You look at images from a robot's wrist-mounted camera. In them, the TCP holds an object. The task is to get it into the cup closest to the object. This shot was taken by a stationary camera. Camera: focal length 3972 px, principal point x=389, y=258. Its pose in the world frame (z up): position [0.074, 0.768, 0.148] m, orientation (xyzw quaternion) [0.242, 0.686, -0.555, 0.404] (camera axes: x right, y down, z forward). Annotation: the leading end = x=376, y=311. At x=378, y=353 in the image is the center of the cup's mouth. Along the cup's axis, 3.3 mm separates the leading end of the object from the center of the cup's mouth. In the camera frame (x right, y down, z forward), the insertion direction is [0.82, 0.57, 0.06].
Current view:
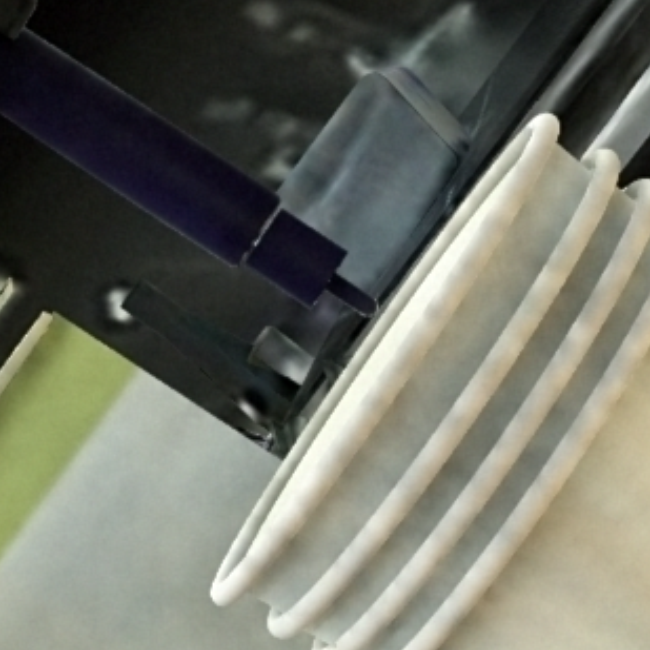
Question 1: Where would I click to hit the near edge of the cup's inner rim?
x=394, y=366

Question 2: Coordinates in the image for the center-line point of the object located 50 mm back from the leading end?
x=65, y=105

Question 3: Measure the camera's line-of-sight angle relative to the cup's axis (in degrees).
86°

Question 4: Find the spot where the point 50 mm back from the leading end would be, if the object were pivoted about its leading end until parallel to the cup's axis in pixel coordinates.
x=67, y=99

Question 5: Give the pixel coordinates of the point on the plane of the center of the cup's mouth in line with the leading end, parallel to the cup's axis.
x=396, y=325

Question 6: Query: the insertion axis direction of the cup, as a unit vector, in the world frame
[0.00, 0.00, -1.00]

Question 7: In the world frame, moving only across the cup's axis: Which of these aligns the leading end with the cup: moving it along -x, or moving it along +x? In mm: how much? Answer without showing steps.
+x, 4.2 mm

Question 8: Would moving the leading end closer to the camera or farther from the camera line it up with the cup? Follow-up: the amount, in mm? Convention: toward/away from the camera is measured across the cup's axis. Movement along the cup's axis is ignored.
Can't tell exactly from this view: somewhere between 5.0 mm closer and 13.0 mm farther. I'd look again from closer, or from another side.

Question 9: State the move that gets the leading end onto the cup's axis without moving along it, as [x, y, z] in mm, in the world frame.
[4.2, 1.6, 0.0]

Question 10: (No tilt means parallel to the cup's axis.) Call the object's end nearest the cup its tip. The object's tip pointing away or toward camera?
toward

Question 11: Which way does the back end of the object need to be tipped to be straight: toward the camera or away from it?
The back end needs to be tipped toward the camera.

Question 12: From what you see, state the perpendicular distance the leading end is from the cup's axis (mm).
4.5 mm
